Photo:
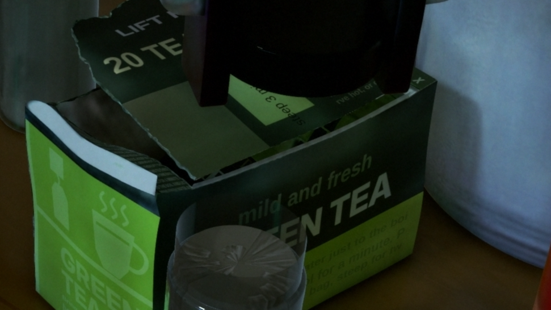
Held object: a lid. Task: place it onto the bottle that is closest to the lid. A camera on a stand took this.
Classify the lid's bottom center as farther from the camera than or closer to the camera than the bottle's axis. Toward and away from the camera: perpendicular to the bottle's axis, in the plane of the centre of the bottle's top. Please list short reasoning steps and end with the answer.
Bottom at (296, 50), bottle at (238, 263)
Gap along the axis ≈ 83.9 mm
Pushed straight on, it lands at (264, 286)
Its miss has a component of 19.8 px closer to the camera
Scale that way ≈ 2.17 px/mm
Offset = 19.8 / 2.17 = 9.1 mm
So: closer
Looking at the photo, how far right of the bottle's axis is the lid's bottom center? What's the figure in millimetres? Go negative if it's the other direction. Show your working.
Bottom at (296, 50), bottle at (238, 263)
Gap along the axis ≈ 83.9 mm
Pushed straight on, it lands at (264, 286)
Its miss has a component of 29.1 px right
Scale that way ≈ 3.29 px/mm
Offset = 29.1 / 3.29 = 8.8 mm
So: +8.8
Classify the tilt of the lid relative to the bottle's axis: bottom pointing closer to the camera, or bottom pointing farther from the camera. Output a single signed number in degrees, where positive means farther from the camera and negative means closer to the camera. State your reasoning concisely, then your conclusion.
If it were straight, the lid would be seen about 58° from end-on
It's seen about 59° from end-on
Its tail end leans 59 - 58 = 1° farther from the camera, so its bottom points closer to the camera
So: -1
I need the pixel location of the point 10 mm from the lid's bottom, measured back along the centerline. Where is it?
(300, 18)
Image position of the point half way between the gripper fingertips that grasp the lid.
(293, 84)
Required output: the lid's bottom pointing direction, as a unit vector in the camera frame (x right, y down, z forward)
[-0.10, 0.81, 0.58]
